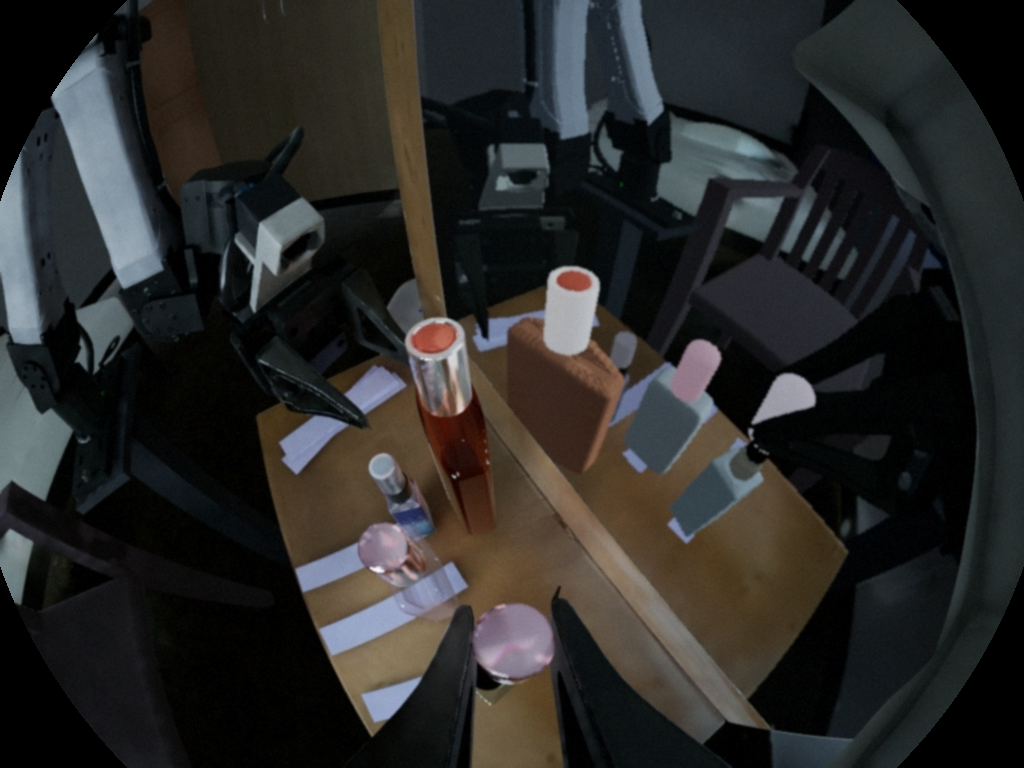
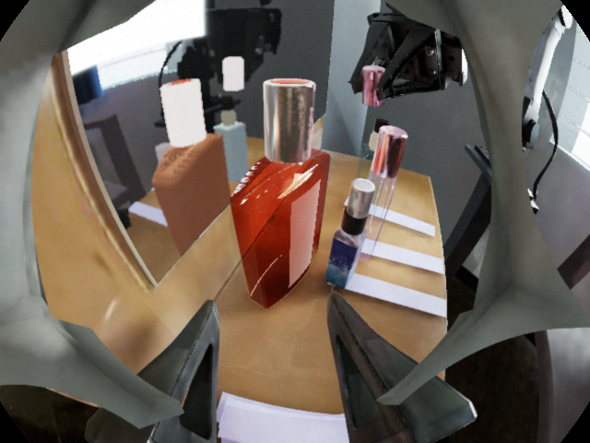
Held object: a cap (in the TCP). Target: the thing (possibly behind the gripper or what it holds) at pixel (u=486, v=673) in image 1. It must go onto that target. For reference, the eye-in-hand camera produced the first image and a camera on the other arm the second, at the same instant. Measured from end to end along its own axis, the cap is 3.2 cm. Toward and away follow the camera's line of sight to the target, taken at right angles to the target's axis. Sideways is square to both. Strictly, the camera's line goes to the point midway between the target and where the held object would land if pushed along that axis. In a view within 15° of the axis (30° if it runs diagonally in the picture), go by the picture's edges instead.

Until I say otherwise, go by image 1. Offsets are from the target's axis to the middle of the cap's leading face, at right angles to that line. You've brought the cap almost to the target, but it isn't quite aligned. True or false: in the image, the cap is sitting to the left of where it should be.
False

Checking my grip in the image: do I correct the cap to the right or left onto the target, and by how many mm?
Left, 8 mm

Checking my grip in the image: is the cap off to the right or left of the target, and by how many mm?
Right, 8 mm

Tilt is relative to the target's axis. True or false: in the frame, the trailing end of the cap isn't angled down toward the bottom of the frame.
True

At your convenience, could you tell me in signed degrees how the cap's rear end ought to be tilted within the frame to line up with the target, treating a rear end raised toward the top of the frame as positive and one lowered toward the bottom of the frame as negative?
-9°

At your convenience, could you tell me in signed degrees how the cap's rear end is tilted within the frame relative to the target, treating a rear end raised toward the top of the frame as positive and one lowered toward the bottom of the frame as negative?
+9°

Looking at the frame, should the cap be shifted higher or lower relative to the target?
Lower
